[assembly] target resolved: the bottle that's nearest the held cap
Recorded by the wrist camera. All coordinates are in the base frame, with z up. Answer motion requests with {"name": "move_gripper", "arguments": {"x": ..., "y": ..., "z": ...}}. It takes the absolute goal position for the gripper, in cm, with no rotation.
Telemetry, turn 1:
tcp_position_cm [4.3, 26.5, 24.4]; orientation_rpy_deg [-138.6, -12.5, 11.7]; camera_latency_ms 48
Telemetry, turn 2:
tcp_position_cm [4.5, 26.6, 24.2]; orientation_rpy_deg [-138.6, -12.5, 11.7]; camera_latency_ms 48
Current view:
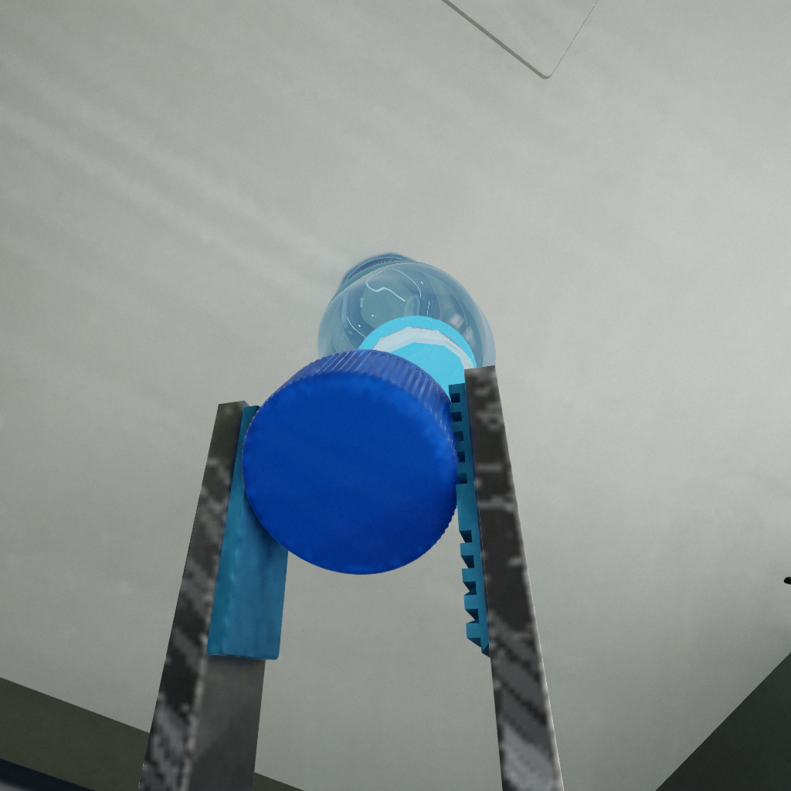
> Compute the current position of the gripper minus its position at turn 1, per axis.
[0.2, 0.1, -0.2]
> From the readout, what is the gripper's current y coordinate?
26.6 cm
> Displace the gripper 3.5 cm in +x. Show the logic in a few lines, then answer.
Now at [4.5, 26.6, 24.2]
Move by [3.5, 0.0, 0.0]
x: 4.5 + 3.5 = 8.0
y: 26.6 + 0.0 = 26.6
z: 24.2 + 0.0 = 24.2
Final answer: {"name": "move_gripper", "arguments": {"x": 8.0, "y": 26.6, "z": 24.2}}
